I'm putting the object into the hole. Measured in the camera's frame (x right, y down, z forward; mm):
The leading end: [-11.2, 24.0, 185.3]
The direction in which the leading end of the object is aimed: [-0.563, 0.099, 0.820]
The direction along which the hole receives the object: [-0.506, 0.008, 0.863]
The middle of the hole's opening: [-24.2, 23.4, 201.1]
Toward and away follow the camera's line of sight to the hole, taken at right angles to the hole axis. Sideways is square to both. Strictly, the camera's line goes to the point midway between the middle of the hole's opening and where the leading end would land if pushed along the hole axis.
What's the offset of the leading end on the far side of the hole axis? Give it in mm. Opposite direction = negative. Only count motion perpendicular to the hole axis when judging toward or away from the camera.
3.4
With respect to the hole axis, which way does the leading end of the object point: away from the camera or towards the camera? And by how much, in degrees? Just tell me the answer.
3° towards
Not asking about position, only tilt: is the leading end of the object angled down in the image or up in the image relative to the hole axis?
down
